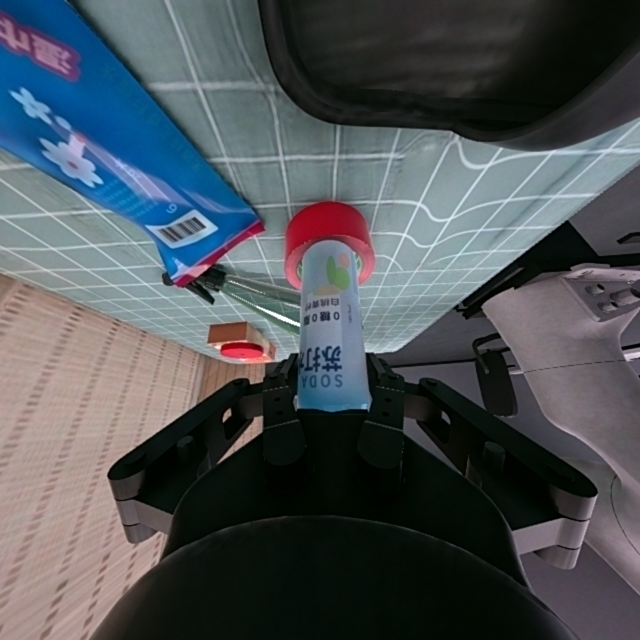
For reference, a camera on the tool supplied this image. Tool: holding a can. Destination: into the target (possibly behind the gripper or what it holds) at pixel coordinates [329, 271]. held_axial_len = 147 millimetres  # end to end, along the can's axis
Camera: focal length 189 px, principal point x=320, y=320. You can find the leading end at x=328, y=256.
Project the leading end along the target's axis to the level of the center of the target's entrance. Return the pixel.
x=328, y=253
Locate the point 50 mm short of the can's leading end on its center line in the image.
x=330, y=301
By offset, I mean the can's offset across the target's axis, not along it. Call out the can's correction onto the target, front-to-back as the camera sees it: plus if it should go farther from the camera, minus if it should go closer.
+28.6 mm
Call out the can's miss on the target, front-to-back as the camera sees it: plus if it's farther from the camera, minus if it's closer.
-28.6 mm
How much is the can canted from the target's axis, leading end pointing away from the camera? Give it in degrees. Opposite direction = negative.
-1.1
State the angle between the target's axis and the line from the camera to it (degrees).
51.9°
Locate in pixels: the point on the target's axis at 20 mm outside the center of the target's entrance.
x=331, y=286
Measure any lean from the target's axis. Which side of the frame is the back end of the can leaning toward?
Left
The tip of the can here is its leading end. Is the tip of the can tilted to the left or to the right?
The tip is tilted to the right.
